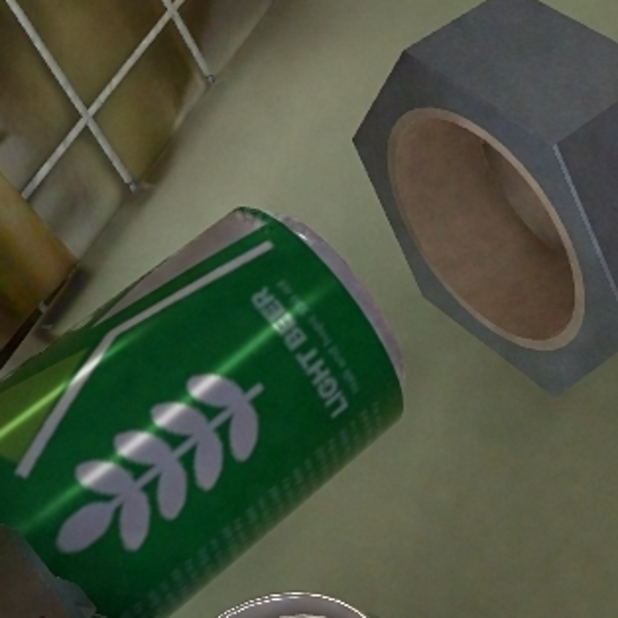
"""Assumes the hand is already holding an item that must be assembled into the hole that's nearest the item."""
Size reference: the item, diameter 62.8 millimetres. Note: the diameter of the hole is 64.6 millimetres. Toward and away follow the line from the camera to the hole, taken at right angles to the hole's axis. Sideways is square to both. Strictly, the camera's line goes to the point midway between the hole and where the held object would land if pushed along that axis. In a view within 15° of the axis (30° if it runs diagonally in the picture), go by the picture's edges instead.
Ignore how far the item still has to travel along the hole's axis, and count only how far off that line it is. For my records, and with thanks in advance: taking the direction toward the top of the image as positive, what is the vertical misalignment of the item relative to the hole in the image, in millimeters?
+6.7 mm

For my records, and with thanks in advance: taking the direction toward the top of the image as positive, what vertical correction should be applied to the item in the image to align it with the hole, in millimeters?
-6.7 mm

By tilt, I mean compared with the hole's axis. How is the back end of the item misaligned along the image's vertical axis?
Tilted down

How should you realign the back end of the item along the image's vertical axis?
Tilt it up

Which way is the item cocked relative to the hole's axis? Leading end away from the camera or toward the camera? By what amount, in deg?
toward, 5.3°

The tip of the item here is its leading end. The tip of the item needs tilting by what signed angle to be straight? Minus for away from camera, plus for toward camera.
-5.3°

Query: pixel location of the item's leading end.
(335, 299)

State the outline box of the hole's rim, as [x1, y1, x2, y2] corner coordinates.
[394, 118, 574, 340]

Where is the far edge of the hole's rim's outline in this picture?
(432, 262)

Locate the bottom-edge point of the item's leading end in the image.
(402, 386)

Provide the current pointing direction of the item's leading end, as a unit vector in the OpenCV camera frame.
[0.74, -0.53, 0.41]

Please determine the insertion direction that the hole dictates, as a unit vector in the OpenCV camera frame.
[0.75, -0.45, 0.49]

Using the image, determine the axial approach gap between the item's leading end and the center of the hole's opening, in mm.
44.2 mm
